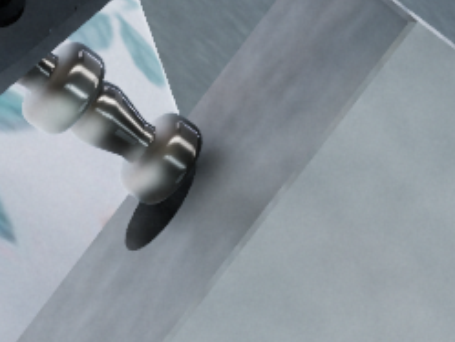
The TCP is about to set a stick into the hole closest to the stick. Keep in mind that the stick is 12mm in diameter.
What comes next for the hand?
Move the stick 4.7 mm down in the image and 2.6 mm farther from the camera. Then push it straight in.
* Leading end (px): (177, 170)
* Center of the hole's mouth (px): (160, 202)
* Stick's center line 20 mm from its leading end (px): (54, 82)
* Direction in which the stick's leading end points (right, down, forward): [0.77, 0.55, 0.32]
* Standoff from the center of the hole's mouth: 1.4 mm
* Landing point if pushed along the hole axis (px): (186, 176)
